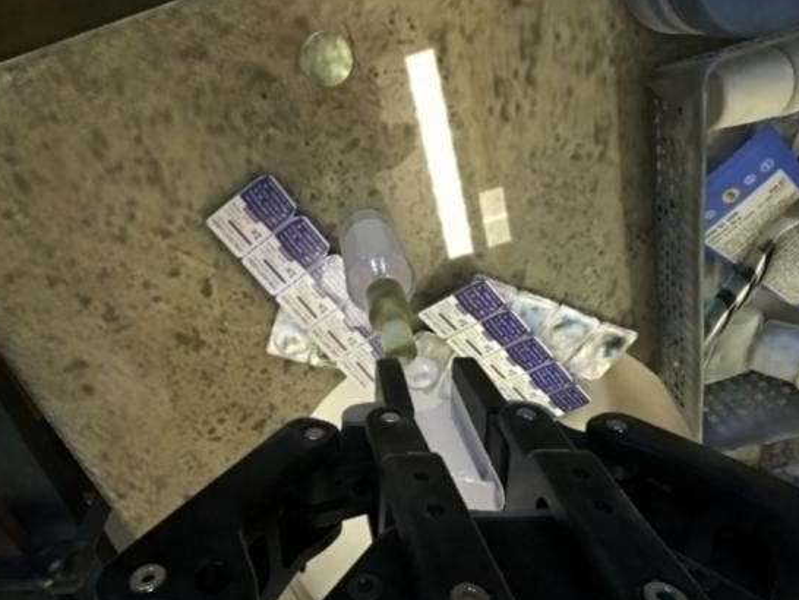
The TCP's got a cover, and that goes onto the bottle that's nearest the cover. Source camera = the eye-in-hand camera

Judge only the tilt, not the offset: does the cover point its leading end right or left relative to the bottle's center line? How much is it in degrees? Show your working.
Leading end at (420, 384)
30 mm back along its center line: (440, 441)
If it were straight, that would be at (439, 448)
The difference has a component of 3.0 px right
At about 3.57 px/mm, that's 3.0 / 3.57 = 0.8 mm
Its back end leans asin(0.8 / 30) = 2° that way, so its leading end points left
Final answer: Left, 2°
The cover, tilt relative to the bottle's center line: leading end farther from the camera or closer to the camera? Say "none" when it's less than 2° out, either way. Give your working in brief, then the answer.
If it were straight, the cover would be seen about 38° from end-on
It's seen about 33° from end-on
Its back end leans 38 - 33 = 5° closer to the camera, so its leading end points farther from the camera
Final answer: Farther
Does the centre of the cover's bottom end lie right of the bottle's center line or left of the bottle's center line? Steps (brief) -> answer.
Leading end at (420, 384), bottle at (401, 354)
Gap along the axis ≈ 17.4 mm
Pushed straight on, it lands at (411, 356)
Its miss has a component of 8.8 px right
Scale that way ≈ 2.74 px/mm
Offset = 8.8 / 2.74 = 3.2 mm
Final answer: Right
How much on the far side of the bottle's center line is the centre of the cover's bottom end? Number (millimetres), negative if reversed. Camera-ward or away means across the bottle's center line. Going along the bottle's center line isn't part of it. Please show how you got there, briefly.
Leading end at (420, 384), bottle at (401, 354)
Gap along the axis ≈ 17.4 mm
Pushed straight on, it lands at (411, 356)
Its miss has a component of 4.1 px farther from the camera
Scale that way ≈ 2.28 px/mm
Offset = 4.1 / 2.28 = 1.8 mm
Final answer: 1.8
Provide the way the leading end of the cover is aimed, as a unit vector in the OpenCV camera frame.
[-0.04, -0.35, 0.94]
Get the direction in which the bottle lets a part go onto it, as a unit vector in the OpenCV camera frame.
[-0.04, -0.43, 0.90]
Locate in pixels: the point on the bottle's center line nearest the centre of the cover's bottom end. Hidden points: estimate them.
(409, 383)
